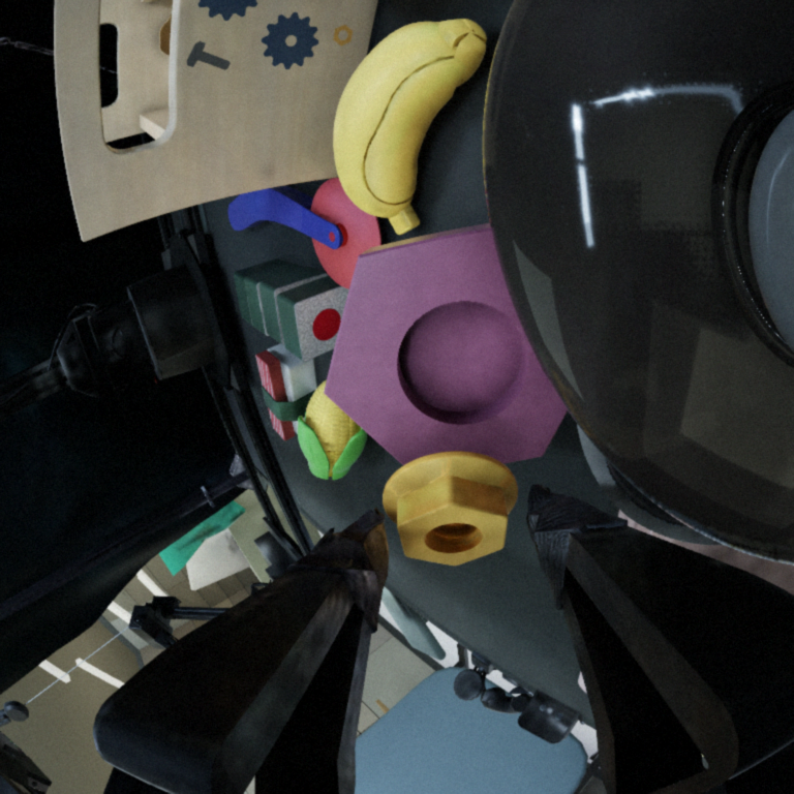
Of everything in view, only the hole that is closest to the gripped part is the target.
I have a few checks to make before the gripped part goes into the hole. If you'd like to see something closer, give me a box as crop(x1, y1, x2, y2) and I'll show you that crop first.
crop(280, 260, 650, 630)
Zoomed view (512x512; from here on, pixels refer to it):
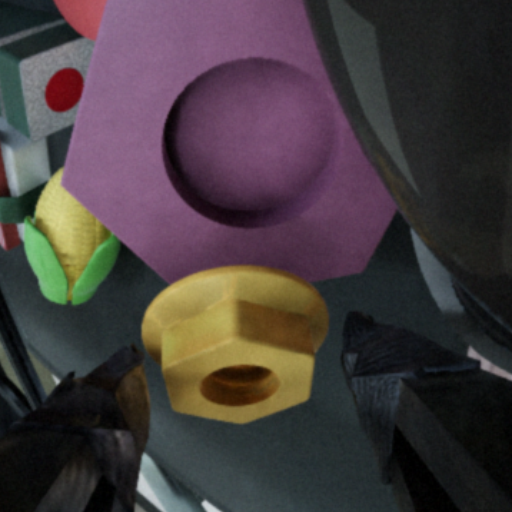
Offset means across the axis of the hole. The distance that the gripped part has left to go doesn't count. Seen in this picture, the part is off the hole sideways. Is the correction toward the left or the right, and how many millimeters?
Toward the right, 8.1 mm
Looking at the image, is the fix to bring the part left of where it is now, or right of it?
The fix is to bring it right.
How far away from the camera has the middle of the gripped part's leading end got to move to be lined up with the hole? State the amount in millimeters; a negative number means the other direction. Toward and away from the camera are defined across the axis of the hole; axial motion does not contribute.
-25.4
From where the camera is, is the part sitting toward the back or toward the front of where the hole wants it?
back
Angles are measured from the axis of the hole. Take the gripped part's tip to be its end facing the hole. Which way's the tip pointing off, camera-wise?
Toward the camera.
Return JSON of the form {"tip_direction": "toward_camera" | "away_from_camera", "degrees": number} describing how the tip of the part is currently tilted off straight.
{"tip_direction": "toward_camera", "degrees": 12}
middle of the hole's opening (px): (254, 148)
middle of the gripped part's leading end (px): (235, 327)
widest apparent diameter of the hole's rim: 182 px
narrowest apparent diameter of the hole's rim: 169 px
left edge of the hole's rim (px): (163, 162)
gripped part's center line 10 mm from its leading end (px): (239, 372)
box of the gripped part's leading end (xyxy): [142, 262, 327, 377]
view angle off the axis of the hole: 23°
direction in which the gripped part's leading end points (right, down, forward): [0.03, -0.61, 0.79]
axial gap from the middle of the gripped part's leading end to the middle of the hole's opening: 22.5 mm
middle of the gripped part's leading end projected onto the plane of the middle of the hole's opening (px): (230, 260)
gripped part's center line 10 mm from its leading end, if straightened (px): (238, 365)
